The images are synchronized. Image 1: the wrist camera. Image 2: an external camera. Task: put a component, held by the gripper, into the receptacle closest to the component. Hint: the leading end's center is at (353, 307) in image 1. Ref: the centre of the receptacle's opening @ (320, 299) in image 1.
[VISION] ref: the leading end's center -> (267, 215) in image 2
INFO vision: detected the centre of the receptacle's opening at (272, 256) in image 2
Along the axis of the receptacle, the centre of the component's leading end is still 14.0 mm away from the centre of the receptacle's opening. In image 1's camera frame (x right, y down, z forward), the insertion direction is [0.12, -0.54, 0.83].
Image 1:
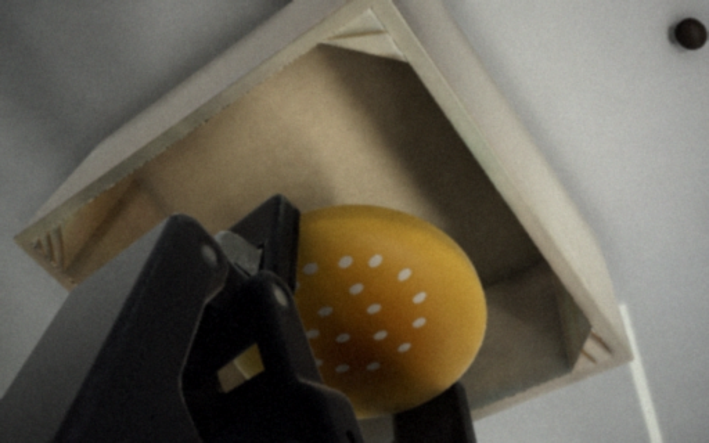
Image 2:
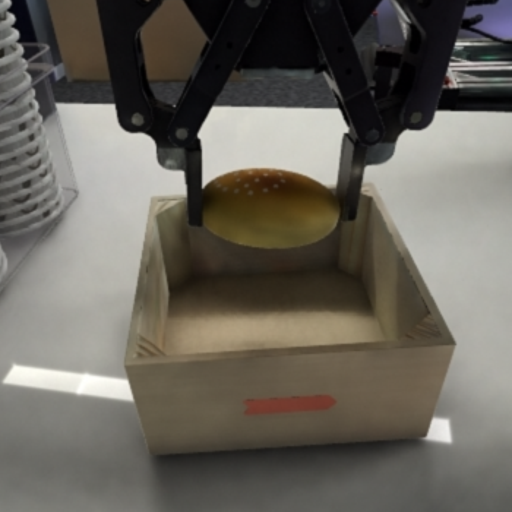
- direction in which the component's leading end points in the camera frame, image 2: [-0.03, 0.82, 0.58]
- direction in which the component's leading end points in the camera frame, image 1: [0.00, -0.56, 0.83]
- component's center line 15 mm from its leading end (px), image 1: (353, 346)
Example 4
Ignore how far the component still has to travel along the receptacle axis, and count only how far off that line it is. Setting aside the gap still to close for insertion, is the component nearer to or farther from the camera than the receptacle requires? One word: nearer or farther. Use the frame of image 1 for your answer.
nearer
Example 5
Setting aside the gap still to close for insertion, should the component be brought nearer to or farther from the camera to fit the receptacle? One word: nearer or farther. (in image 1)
farther
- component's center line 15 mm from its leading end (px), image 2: (269, 187)
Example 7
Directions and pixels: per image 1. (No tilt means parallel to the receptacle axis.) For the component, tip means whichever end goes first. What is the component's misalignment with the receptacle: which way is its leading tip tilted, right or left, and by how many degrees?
Left, 7 degrees
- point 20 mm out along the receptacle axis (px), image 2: (272, 221)
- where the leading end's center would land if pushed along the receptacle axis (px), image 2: (268, 238)
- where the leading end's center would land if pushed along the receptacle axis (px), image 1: (359, 276)
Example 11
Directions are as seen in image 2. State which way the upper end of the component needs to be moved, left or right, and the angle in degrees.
Left, 4 degrees
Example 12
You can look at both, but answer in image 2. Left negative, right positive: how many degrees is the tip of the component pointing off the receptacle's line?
-4°
